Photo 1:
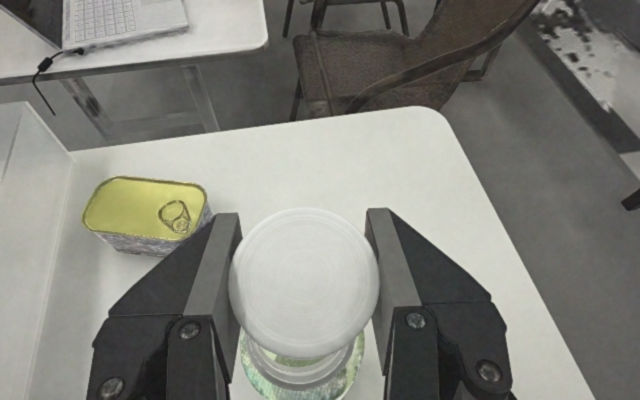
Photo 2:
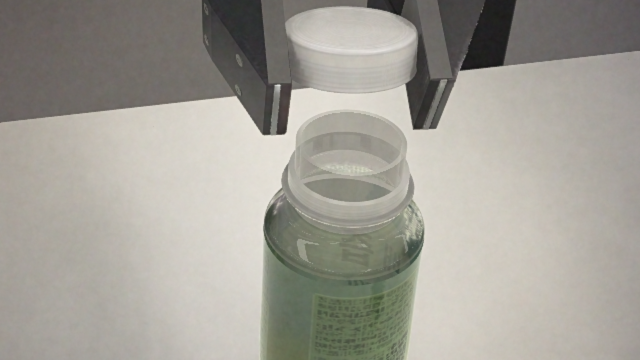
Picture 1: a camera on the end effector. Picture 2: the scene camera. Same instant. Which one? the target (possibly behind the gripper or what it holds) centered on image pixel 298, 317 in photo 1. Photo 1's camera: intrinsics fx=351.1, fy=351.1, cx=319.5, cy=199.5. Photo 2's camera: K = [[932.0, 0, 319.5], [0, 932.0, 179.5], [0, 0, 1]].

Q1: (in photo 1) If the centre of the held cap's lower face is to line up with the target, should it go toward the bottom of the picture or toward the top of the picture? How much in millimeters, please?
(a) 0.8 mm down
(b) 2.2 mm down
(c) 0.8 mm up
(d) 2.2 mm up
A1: b

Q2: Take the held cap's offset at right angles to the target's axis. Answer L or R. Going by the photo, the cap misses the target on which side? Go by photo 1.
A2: R

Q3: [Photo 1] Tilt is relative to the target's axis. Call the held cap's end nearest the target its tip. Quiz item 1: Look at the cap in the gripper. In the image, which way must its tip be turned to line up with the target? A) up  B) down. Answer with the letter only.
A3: B

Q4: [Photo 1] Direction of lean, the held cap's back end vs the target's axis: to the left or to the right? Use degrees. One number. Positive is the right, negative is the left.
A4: 1
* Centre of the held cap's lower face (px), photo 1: (305, 283)
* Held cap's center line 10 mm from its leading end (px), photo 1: (304, 277)
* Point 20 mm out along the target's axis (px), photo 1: (295, 300)
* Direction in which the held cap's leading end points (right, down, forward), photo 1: [-0.02, 0.39, 0.92]
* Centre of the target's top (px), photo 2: (351, 141)
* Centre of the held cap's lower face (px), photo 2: (348, 66)
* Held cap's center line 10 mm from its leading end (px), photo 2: (350, 33)
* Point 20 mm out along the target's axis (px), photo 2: (356, 86)
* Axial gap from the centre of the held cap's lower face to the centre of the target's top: 28.5 mm
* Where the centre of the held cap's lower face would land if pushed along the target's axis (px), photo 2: (342, 145)
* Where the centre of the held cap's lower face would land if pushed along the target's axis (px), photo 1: (307, 311)
